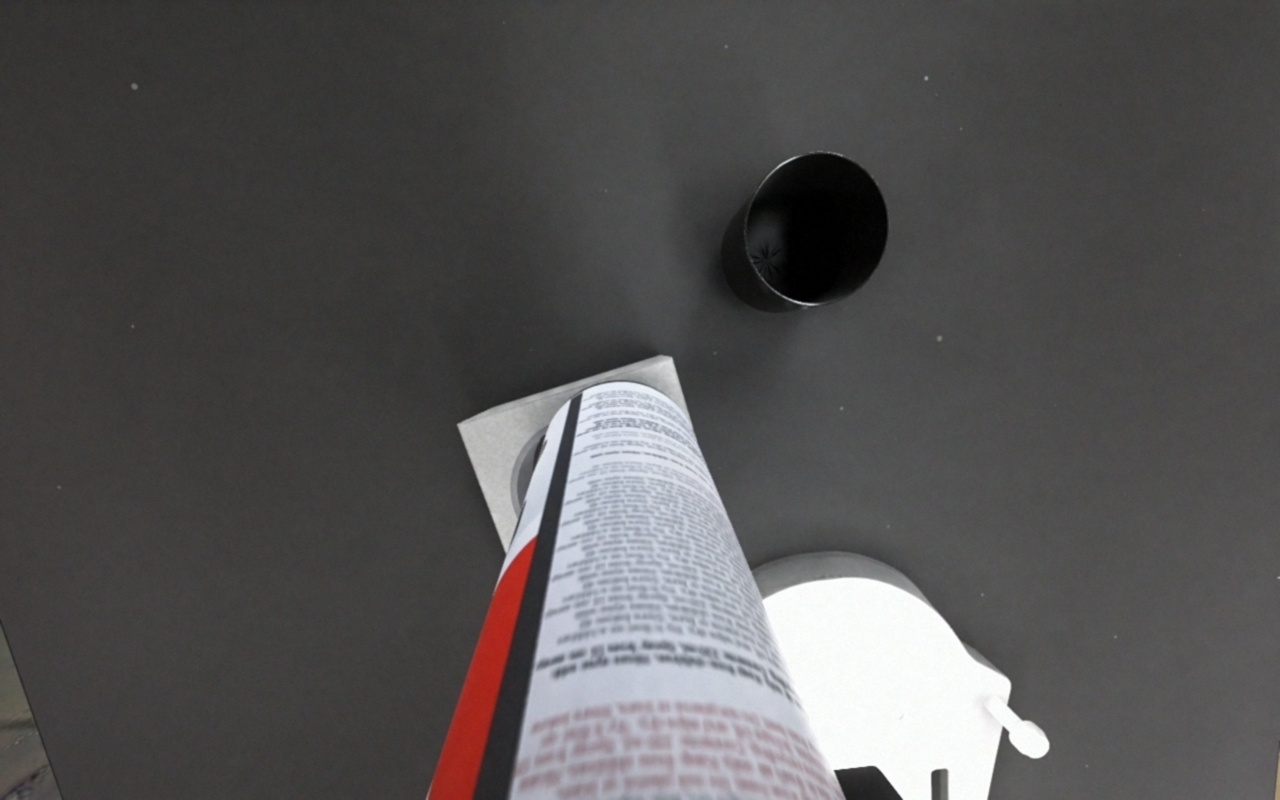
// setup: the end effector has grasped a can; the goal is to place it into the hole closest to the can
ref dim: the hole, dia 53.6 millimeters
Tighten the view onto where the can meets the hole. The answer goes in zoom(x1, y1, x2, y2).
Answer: zoom(360, 10, 1150, 800)
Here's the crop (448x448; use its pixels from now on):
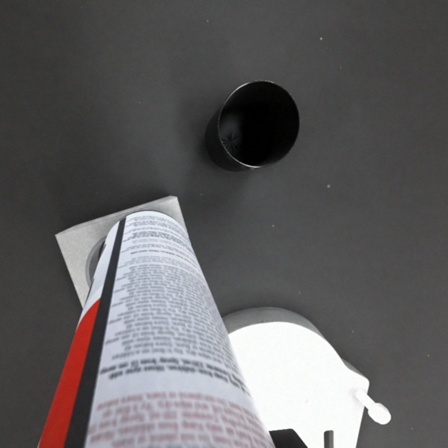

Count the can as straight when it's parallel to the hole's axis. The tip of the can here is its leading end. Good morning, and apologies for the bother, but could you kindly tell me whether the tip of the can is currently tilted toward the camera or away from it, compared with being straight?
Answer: Toward

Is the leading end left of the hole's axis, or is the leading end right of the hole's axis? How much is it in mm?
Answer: right, 10.2 mm

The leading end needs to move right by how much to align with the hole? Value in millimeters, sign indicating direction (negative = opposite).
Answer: -10.2

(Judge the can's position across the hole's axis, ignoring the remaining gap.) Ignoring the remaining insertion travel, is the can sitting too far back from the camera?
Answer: No.

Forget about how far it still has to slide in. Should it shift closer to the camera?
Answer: No

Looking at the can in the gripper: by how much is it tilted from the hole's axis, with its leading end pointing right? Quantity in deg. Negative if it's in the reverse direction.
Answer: -3

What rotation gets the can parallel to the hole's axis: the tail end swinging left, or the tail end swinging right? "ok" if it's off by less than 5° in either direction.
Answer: ok

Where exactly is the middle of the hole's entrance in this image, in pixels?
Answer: (128,271)

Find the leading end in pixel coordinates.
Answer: (147,247)

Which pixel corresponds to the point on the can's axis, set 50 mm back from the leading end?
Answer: (149,302)

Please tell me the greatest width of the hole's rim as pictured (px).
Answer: 78 px

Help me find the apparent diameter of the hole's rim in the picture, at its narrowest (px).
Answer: 74 px

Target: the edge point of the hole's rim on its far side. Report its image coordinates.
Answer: (123,308)

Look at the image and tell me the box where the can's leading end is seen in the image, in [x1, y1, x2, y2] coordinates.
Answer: [106, 209, 187, 281]

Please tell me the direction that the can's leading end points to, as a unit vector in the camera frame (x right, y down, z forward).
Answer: [-0.06, -0.37, 0.93]

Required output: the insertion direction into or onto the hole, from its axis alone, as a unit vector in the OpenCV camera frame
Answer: [-0.05, -0.13, 0.99]

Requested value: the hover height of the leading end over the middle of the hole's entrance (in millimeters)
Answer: 10.5 mm

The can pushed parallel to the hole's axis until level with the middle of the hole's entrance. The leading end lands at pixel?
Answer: (147,244)

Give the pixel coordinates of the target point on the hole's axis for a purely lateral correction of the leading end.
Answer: (127,277)

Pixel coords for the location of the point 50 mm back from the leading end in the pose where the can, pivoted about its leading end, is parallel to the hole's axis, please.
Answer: (147,276)
